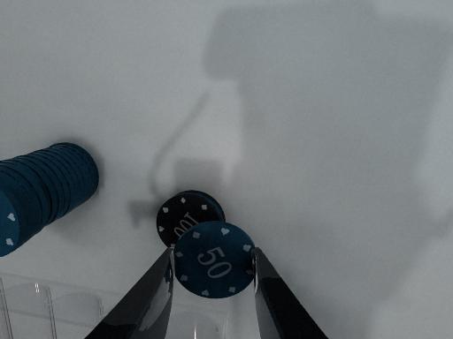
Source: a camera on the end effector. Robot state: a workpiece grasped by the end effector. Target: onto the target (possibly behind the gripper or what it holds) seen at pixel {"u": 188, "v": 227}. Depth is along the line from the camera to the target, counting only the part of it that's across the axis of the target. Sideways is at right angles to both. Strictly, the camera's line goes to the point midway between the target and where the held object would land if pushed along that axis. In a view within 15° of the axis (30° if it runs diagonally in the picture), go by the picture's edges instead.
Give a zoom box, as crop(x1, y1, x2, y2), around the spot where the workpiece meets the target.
crop(60, 69, 330, 339)
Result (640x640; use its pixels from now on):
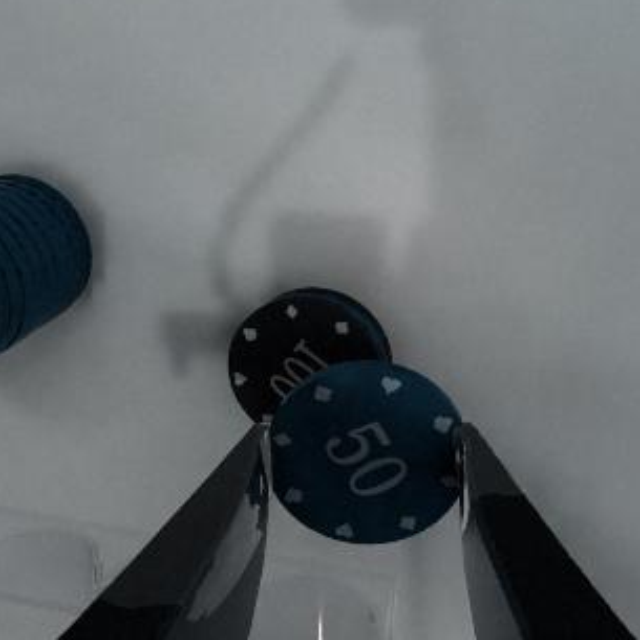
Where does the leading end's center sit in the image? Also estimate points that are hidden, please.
[367, 450]
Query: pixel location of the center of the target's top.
[303, 375]
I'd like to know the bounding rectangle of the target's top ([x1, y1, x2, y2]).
[227, 300, 382, 446]
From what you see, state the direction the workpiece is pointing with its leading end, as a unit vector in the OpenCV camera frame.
[0.01, -0.25, 0.97]
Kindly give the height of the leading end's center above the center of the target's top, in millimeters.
23.9 mm
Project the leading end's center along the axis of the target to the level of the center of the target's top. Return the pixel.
[387, 389]
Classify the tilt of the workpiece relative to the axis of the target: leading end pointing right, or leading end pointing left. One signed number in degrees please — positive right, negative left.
-8.2
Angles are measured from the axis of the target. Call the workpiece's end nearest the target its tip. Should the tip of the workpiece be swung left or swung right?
It should be swung right.
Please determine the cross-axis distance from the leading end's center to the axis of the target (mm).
20.5 mm
